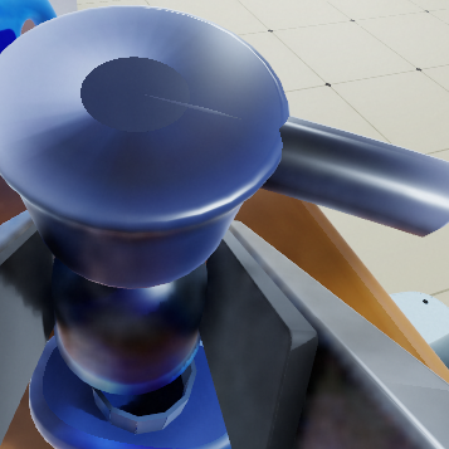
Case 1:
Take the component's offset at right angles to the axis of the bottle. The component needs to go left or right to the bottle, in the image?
Right
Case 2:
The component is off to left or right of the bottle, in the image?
Left
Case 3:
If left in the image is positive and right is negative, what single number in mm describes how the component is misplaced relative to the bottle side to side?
+6 mm
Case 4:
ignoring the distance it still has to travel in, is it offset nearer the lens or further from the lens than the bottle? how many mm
further from the lens, 8 mm
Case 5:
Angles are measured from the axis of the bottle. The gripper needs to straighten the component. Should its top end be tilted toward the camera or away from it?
away
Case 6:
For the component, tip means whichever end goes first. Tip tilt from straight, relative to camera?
7° away from the camera.
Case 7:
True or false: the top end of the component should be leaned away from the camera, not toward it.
True
